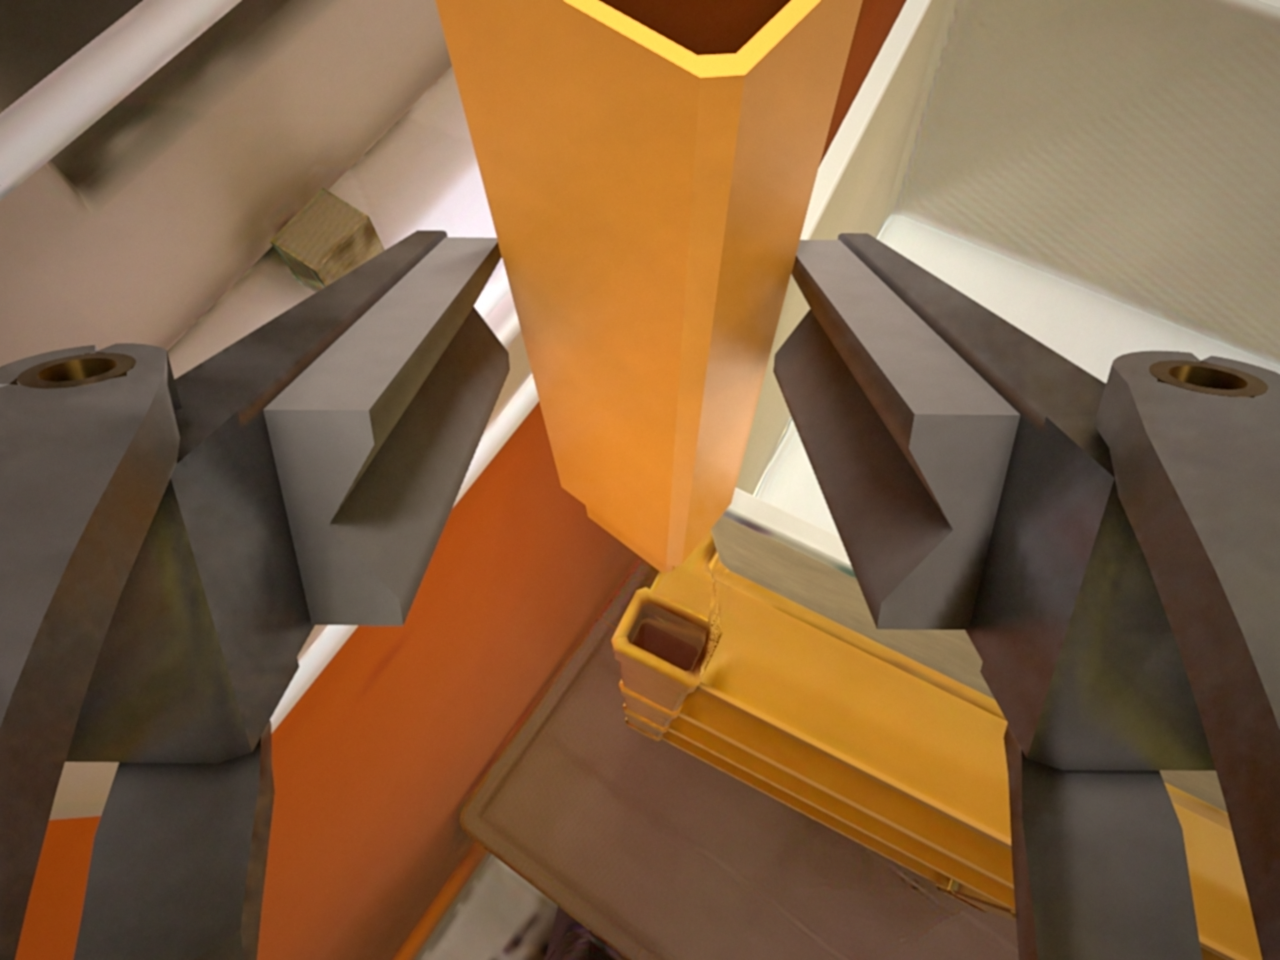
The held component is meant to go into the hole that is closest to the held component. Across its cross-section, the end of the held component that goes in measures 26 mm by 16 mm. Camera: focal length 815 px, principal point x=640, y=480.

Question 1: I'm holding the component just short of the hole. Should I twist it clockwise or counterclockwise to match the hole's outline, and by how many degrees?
Counterclockwise, 12 degrees.
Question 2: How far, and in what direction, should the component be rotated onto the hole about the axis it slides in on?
12 degrees counterclockwise
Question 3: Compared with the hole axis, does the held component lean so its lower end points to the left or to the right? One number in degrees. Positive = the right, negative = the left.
1
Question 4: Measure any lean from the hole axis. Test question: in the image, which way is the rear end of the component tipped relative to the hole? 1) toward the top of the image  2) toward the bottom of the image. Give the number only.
1
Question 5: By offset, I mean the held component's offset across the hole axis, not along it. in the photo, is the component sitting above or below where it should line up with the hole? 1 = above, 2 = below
1
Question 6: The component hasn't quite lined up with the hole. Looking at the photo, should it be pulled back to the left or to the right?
It should be pulled back to the right.
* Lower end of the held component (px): x=645, y=519
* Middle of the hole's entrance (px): x=667, y=636
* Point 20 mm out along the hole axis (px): x=669, y=627
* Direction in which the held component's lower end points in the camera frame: [0.01, 0.39, 0.92]
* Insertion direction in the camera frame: [-0.01, 0.34, 0.94]
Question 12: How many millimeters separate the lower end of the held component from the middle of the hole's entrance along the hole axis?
Can't tell exactly from nearly end-on: probably 102 to 134 mm. A side view would settle it.
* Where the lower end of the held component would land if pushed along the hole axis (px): x=639, y=611
